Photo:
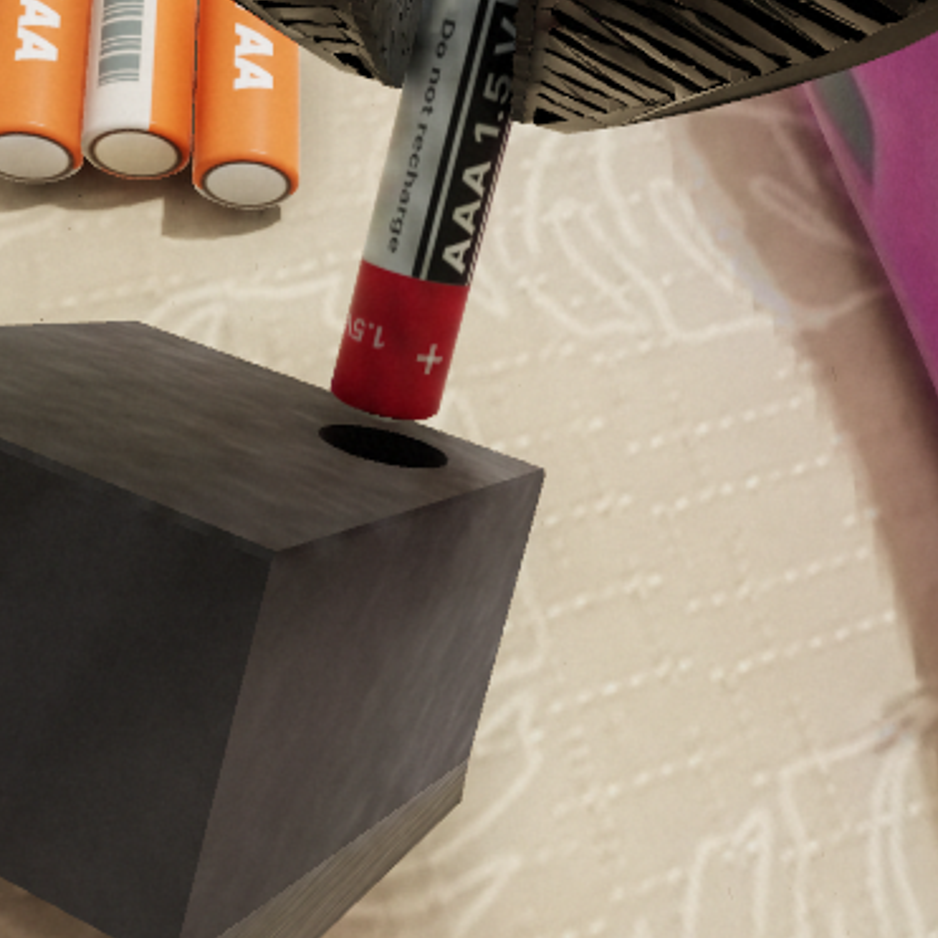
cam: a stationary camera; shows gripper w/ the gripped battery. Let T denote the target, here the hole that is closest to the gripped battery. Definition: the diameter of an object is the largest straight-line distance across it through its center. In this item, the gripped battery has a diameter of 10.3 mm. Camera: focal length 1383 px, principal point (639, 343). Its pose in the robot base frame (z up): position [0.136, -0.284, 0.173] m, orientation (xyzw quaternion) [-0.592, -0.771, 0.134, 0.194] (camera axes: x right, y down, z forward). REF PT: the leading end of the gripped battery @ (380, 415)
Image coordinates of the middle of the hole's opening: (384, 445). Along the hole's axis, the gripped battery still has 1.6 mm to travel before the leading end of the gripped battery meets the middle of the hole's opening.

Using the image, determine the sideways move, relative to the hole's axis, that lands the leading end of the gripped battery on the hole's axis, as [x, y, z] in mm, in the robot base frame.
[2.5, 1.6, 3.6]
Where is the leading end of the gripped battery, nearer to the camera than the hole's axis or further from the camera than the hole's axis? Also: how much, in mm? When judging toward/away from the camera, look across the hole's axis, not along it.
4.6 mm further
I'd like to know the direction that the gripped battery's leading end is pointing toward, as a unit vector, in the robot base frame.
[0.81, 0.00, -0.59]
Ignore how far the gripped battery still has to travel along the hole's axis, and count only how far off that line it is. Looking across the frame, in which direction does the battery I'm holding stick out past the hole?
To the left.
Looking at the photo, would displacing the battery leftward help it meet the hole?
No
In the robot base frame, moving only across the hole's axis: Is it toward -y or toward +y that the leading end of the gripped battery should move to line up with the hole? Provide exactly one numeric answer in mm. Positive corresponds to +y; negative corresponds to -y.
1.6
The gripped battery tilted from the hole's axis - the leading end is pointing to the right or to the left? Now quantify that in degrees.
0 degrees
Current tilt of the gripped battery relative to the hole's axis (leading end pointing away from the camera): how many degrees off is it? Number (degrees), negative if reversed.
1
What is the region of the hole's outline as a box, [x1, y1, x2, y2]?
[317, 424, 448, 468]
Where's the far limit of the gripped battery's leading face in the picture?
(383, 403)
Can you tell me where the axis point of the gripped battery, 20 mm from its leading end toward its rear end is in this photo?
(432, 208)
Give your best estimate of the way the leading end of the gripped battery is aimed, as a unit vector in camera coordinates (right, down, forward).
[-0.26, 0.95, 0.15]
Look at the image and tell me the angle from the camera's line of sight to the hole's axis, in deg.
76
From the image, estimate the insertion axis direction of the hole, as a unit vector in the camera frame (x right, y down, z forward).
[-0.26, 0.96, 0.13]
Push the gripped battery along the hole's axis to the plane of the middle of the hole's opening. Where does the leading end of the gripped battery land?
(376, 431)
